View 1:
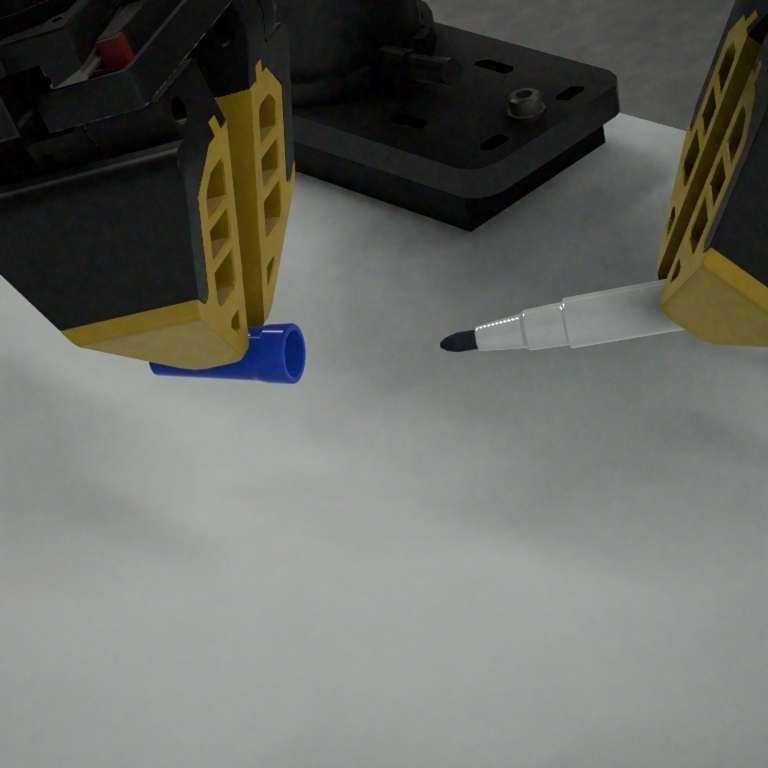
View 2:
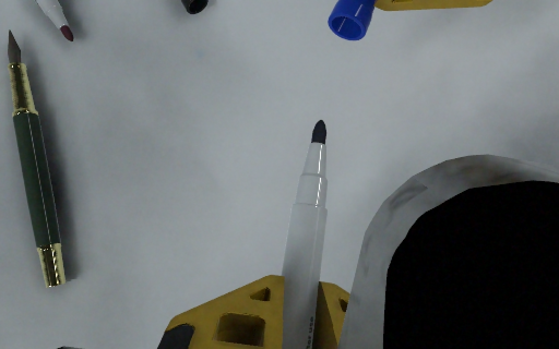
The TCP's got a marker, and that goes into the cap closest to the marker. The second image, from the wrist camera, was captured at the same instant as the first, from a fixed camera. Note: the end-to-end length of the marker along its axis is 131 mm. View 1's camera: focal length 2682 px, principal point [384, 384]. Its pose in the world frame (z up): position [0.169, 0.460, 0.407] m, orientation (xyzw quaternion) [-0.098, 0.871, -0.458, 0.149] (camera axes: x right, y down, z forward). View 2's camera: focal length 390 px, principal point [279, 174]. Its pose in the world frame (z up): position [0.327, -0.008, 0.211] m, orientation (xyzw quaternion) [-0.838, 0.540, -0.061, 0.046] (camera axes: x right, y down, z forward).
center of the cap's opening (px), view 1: [294, 353]
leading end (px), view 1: [440, 345]
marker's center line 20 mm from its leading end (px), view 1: [527, 330]
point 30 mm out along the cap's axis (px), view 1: [417, 353]
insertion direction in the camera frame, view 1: [-0.93, 0.00, 0.37]
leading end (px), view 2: [321, 120]
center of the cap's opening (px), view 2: [346, 27]
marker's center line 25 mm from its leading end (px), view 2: [311, 194]
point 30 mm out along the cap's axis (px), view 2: [312, 103]
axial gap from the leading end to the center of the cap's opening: 33.6 mm
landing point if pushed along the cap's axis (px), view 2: [358, 36]
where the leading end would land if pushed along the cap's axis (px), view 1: [303, 346]
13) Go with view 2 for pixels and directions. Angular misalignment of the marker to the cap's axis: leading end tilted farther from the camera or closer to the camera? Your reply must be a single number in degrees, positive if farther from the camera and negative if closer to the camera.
1
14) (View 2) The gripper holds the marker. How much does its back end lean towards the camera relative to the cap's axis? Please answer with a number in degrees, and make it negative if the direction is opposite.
1
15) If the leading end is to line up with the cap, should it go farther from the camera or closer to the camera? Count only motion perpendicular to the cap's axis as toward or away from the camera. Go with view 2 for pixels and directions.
closer
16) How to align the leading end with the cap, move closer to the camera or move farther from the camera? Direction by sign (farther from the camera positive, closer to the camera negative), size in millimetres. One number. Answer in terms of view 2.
-1.4
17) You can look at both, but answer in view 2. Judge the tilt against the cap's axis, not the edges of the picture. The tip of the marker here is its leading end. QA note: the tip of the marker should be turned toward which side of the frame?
Right
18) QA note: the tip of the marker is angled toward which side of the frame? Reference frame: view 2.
Left
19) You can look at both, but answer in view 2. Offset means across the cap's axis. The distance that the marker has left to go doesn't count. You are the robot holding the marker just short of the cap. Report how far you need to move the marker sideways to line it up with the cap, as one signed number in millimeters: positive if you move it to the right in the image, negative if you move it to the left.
-5.1 mm
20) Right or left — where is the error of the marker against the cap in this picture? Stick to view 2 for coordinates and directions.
Right
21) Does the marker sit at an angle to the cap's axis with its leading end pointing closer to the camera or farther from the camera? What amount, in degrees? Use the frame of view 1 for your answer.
12° closer
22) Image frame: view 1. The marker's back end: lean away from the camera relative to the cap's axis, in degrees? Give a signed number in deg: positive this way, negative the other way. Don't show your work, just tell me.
12
